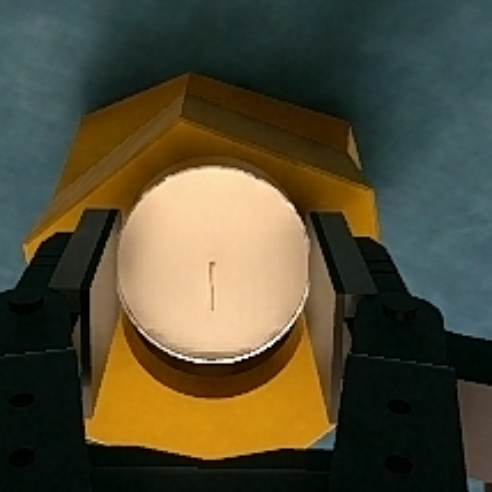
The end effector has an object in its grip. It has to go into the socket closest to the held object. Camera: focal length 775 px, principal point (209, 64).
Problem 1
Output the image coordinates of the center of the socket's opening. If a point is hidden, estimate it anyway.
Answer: (213, 313)
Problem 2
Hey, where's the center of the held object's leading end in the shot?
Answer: (213, 245)
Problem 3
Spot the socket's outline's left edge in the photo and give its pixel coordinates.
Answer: (121, 312)
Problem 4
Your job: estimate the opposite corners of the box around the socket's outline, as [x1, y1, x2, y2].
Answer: [121, 224, 305, 399]
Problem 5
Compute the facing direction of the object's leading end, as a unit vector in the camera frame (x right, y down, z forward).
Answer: [0.01, -0.02, 1.00]
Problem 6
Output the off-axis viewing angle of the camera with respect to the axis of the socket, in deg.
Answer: 26
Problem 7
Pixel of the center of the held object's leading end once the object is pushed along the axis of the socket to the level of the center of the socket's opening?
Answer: (213, 237)
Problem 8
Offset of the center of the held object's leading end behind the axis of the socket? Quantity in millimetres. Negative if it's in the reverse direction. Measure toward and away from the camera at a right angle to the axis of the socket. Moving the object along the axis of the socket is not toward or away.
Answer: -17.3
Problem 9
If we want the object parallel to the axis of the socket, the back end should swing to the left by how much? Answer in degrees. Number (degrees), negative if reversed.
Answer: 0
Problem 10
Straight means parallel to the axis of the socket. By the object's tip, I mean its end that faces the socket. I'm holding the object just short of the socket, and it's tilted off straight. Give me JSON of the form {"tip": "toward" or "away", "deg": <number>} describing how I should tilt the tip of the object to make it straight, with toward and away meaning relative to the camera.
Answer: {"tip": "toward", "deg": 7}
